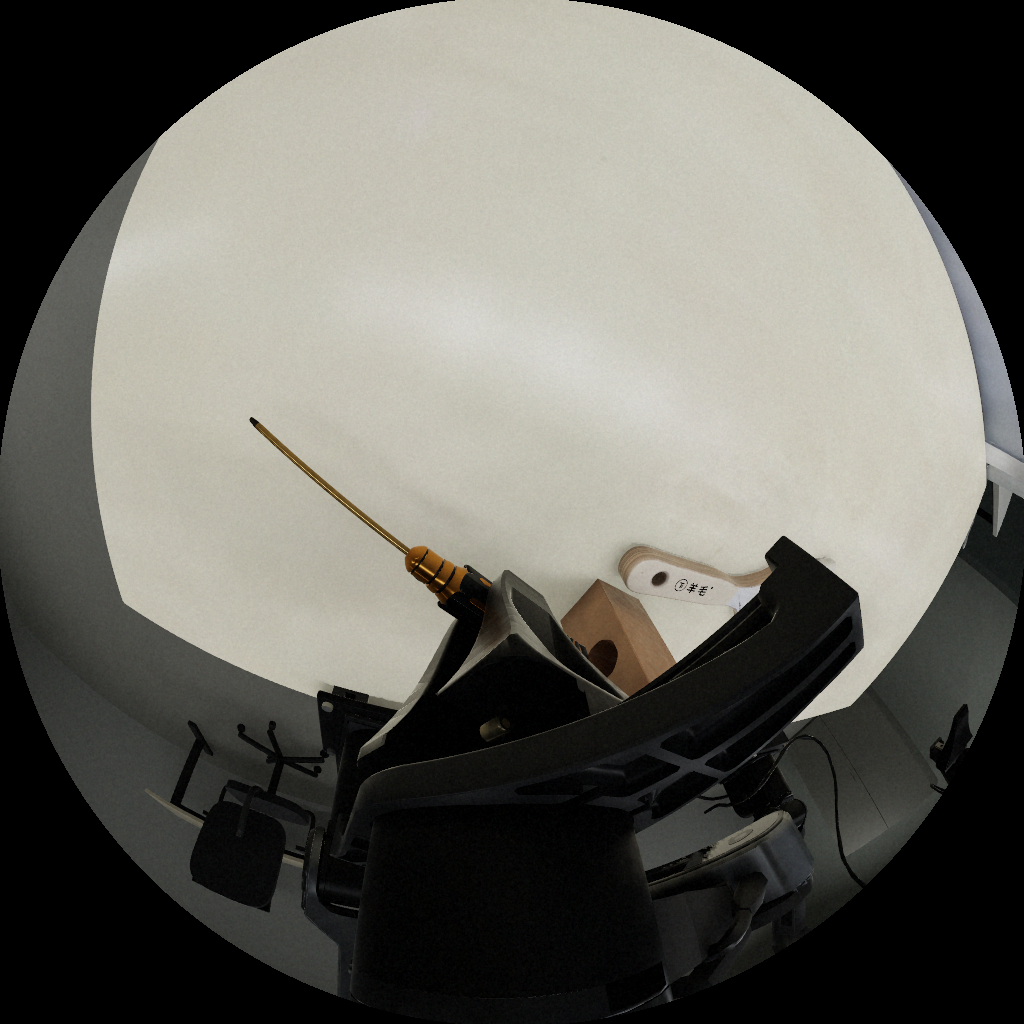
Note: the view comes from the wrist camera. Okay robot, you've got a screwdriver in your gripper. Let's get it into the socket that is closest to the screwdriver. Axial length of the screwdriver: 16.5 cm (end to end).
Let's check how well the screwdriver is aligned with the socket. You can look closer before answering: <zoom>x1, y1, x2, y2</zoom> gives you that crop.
<zoom>410, 570, 700, 860</zoom>
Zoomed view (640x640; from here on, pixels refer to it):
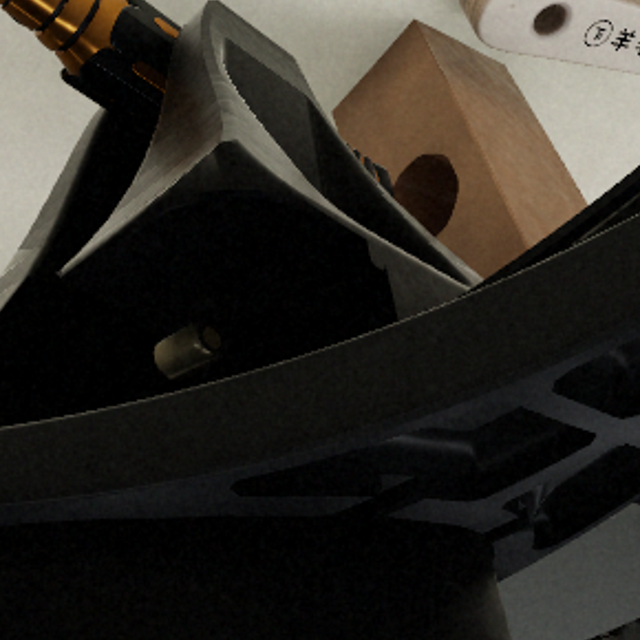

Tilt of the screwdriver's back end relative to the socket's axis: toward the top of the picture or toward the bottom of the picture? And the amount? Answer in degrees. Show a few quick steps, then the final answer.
Leading end at (359, 209)
50 mm back along its center line: (166, 83)
If it were straight, that would be at (140, 129)
The difference has a component of 52.4 px toward the top of the picture
At about 5.69 px/mm, that's 52.4 / 5.69 = 9.2 mm
Its back end leans asin(9.2 / 50) = 11° that way, so its leading end points toward the bottom of the picture
=> 11 degrees up

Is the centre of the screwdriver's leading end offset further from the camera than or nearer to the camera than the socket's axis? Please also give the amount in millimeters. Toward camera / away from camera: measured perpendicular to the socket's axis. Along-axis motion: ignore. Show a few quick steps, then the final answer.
Leading end at (359, 209), socket at (421, 199)
Gap along the axis ≈ 28.6 mm
Pushed straight in, it lands at (455, 239)
Its miss has a component of 45.6 px nearer to the camera
Scale that way ≈ 2.91 px/mm
Offset = 45.6 / 2.91 = 15.7 mm
=> 15.7 mm nearer
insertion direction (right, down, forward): [0.83, 0.46, 0.31]
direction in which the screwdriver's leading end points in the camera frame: [0.74, 0.62, 0.26]
